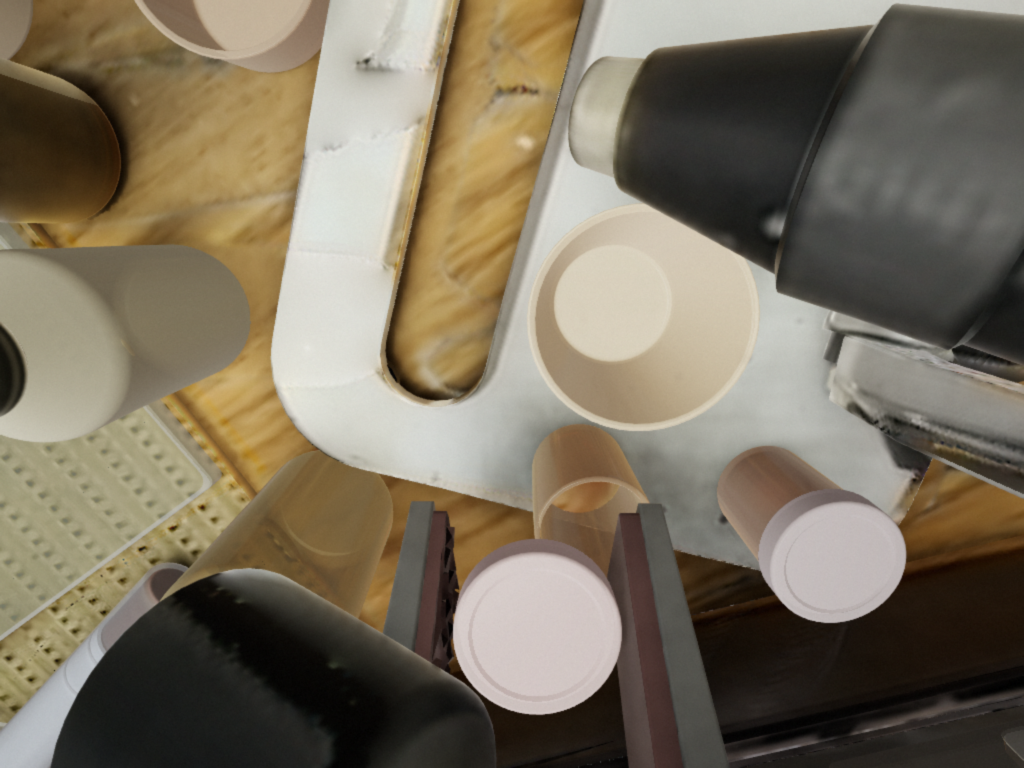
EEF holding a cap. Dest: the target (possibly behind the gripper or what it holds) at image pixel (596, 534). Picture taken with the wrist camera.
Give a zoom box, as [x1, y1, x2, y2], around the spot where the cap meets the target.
[380, 298, 850, 768]
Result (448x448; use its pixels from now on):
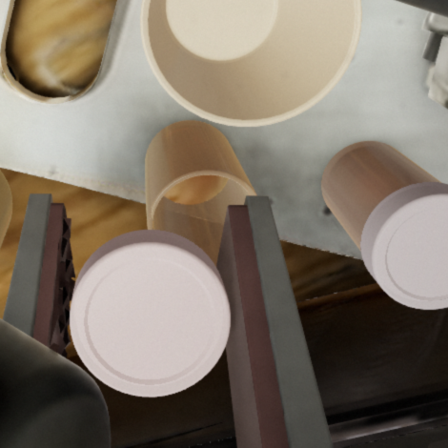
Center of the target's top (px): x=206, y=225
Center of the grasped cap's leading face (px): x=148, y=303
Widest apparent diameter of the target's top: 118 px
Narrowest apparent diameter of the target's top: 105 px
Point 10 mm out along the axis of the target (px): x=214, y=254
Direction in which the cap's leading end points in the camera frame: [0.02, -0.08, 1.00]
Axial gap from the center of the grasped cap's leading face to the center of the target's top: 1.8 cm
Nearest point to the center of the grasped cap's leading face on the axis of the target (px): x=222, y=281
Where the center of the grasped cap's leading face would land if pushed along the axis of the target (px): x=144, y=243
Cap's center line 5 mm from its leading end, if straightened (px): x=150, y=325

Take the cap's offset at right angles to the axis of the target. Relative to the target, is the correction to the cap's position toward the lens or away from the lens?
Toward the lens

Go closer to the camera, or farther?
Closer.

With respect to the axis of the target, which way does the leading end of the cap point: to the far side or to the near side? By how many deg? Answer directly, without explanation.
Far side, 10 degrees
